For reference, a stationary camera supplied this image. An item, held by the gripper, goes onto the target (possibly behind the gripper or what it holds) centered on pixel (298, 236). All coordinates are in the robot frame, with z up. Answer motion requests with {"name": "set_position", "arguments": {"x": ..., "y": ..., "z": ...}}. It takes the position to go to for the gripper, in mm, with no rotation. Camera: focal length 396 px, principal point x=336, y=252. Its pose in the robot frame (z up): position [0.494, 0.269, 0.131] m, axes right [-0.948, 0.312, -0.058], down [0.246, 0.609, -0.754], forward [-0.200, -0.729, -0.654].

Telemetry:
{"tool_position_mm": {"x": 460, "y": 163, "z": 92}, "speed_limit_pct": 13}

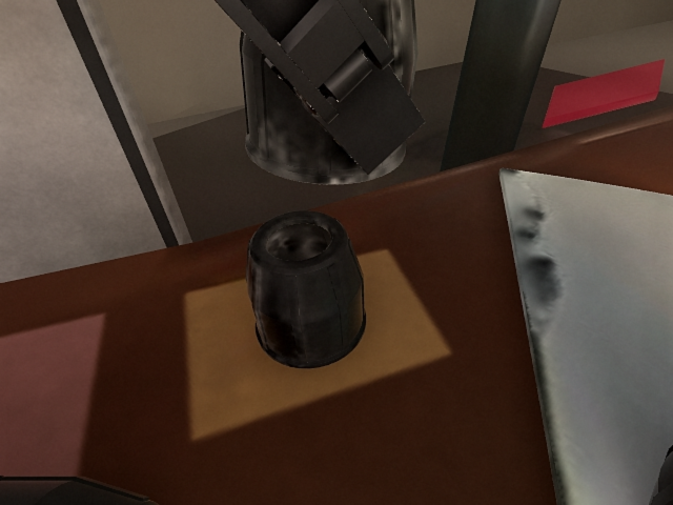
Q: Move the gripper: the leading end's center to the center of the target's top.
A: {"name": "set_position", "arguments": {"x": 472, "y": 161, "z": 59}}
